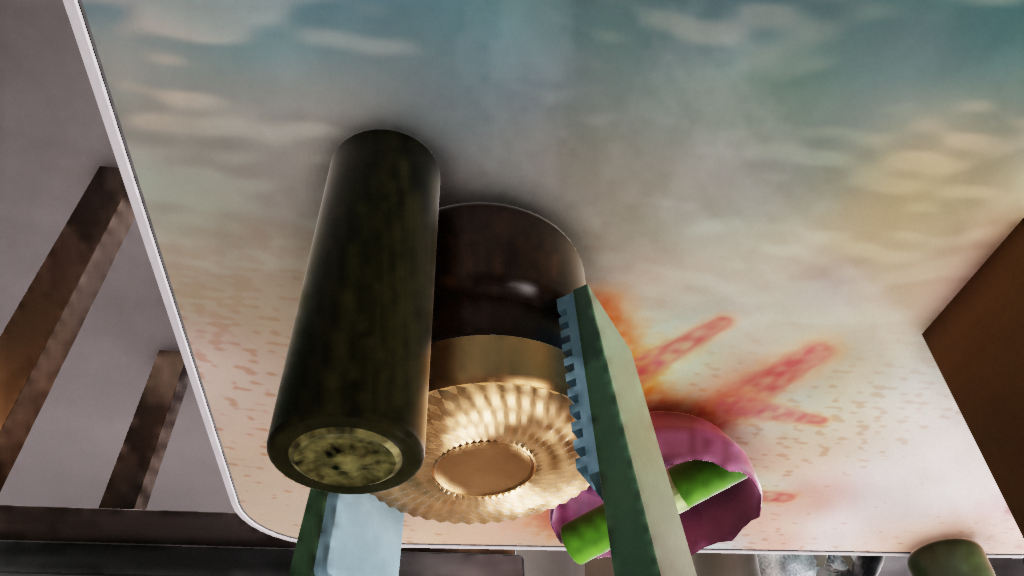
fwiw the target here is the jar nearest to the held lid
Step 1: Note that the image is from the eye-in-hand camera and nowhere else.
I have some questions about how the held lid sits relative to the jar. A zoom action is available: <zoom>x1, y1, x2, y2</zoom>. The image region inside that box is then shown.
<zoom>290, 136, 730, 576</zoom>
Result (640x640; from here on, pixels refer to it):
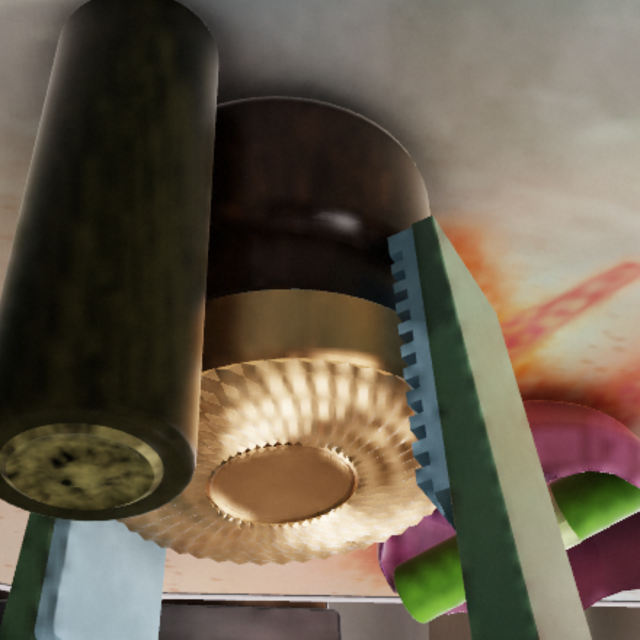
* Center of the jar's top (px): (277, 382)
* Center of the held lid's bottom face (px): (278, 406)
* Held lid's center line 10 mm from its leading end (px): (281, 463)
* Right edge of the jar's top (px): (426, 380)
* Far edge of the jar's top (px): (277, 461)
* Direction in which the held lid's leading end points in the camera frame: [-0.08, -0.70, 0.71]
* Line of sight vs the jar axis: 55°
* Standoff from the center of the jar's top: 4.7 mm
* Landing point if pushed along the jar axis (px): (277, 381)
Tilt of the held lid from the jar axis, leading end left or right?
Left
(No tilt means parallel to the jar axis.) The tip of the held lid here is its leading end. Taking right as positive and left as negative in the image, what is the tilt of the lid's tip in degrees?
-3°
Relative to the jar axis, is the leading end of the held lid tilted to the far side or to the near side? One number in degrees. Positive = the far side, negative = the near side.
1
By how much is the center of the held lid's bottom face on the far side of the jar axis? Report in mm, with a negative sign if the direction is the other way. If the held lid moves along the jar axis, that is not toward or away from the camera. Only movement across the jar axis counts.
-0.2
